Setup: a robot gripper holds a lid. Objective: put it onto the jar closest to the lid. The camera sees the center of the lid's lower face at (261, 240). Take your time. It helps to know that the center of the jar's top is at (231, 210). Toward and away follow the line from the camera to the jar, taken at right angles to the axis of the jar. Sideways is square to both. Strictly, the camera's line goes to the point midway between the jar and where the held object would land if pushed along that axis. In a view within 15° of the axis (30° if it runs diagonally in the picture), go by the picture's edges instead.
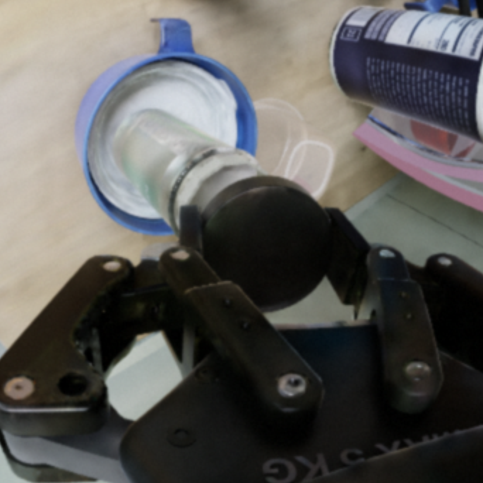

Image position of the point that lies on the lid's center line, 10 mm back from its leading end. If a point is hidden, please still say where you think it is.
(266, 251)
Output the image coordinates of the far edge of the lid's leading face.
(303, 278)
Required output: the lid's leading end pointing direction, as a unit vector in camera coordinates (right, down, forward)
[-0.03, -0.31, 0.95]
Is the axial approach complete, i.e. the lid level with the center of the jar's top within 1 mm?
no
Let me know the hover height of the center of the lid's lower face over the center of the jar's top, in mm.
25.1 mm
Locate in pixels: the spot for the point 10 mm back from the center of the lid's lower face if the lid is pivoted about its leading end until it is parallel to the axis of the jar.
(276, 252)
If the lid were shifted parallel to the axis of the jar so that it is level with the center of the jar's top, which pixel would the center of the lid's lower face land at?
(228, 213)
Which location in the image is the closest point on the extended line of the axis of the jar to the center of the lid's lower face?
(265, 236)
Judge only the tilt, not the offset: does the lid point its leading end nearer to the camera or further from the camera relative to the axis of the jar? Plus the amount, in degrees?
further, 21 deg
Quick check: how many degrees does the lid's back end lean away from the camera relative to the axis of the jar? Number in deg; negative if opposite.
-21
